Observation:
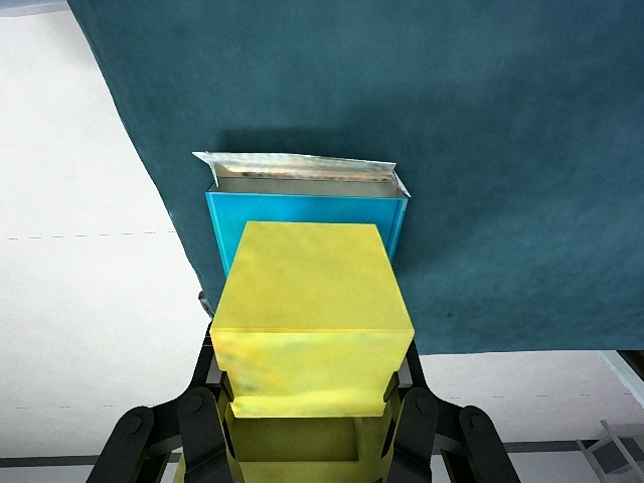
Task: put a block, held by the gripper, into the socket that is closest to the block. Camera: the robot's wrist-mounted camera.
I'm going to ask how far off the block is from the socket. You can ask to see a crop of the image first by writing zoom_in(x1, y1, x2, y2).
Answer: zoom_in(170, 183, 470, 483)
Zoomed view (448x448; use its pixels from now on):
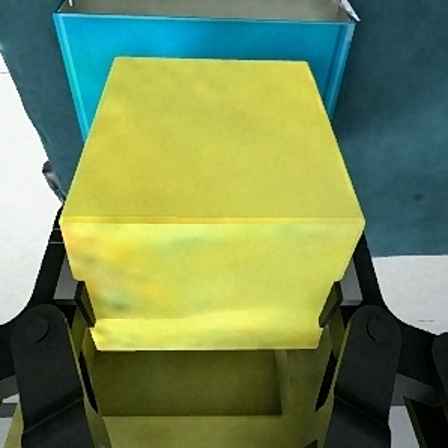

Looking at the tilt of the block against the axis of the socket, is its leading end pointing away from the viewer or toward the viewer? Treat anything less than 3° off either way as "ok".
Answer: ok

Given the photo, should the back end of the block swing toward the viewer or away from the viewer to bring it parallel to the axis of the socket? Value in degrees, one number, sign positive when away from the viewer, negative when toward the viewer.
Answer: -1

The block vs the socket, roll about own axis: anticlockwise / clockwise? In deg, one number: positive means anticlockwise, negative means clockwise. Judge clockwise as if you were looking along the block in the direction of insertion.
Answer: +1

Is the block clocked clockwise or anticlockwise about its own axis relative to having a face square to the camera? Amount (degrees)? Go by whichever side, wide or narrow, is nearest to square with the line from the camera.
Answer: anticlockwise, 2°

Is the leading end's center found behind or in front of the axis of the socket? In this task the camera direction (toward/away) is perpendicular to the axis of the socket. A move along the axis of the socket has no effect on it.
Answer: behind

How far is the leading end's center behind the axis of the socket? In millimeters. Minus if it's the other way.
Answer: +12.3
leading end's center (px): (208, 253)
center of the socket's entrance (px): (186, 300)
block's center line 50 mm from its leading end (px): (212, 166)
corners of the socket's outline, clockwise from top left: (110, 219), (271, 221), (294, 415), (62, 417)
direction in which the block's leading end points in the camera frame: [-0.05, 0.81, 0.59]
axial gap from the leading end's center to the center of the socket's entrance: 11.9 mm
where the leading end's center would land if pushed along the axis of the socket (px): (208, 269)
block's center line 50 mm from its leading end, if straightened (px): (211, 169)
